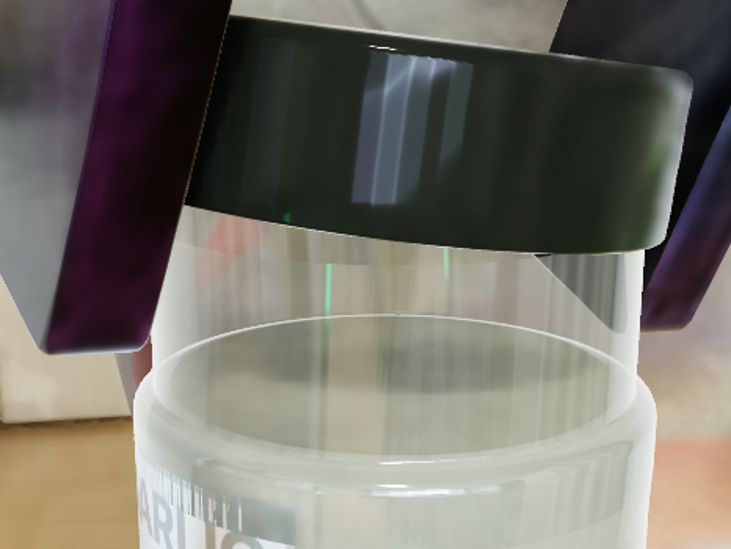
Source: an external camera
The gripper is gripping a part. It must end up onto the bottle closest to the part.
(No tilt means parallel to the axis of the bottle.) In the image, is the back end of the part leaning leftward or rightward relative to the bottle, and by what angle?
Rightward, 8°
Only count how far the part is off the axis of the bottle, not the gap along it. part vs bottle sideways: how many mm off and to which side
1.8 mm, left
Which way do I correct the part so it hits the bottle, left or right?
right
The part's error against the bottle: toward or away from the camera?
Toward
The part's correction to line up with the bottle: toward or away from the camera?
Away
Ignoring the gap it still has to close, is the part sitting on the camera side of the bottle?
Yes
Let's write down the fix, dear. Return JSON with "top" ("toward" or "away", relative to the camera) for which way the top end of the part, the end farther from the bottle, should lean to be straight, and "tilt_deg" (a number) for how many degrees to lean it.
{"top": "toward", "tilt_deg": 3}
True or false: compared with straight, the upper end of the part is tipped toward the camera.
False
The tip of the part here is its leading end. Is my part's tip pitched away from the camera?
No.
